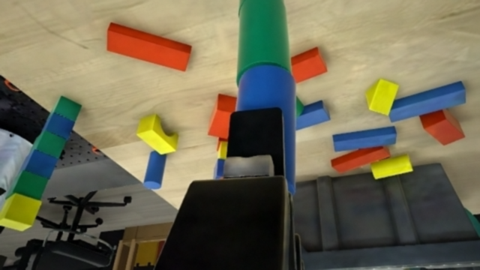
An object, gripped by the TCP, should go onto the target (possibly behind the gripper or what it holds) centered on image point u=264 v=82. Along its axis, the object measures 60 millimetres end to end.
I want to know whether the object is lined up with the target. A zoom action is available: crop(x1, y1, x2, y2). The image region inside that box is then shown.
crop(220, 20, 330, 130)
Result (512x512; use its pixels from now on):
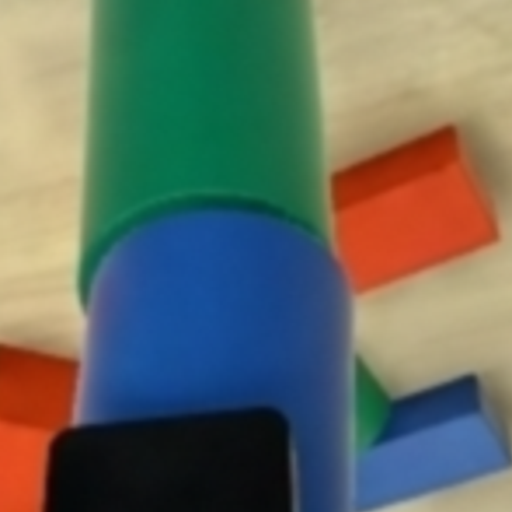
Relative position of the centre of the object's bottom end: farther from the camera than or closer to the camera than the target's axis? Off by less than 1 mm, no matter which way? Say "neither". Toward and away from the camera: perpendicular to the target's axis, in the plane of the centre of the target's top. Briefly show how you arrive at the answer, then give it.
Leading end at [221, 304], target at [207, 292]
Gap along the axis ≈ 2.5 mm
Pushed straight on, it lands at [221, 288]
Its miss has a component of 3.4 px closer to the camera
Scale that way ≈ 6.33 px/mm
Offset = 3.4 / 6.33 = 0.5 mm
Answer: neither
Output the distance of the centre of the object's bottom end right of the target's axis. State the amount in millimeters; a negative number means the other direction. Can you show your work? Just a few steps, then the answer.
Leading end at [221, 304], target at [207, 292]
Gap along the axis ≈ 2.5 mm
Pushed straight on, it lands at [221, 288]
Its miss has a component of 14.2 px right
Scale that way ≈ 8.89 px/mm
Offset = 14.2 / 8.89 = 1.6 mm
Answer: 1.6
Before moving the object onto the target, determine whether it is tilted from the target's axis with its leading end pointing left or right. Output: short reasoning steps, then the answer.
Leading end at [221, 304]
10 mm back along its center line: [216, 373]
If it were straight, that would be at [223, 372]
The difference has a component of 6.4 px left
At about 9.29 px/mm, that's 6.4 / 9.29 = 0.7 mm
Its back end leans asin(0.7 / 10) = 4° that way, so its leading end points right
Answer: Right
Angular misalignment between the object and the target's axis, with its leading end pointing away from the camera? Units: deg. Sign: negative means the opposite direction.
-1
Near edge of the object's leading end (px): [220, 205]
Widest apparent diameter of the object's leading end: 264 px
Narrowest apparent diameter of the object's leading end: 184 px
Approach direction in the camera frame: [0.03, -0.81, 0.58]
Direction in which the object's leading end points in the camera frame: [0.10, -0.82, 0.56]
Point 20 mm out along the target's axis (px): [209, 430]
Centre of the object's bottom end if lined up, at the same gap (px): [207, 308]
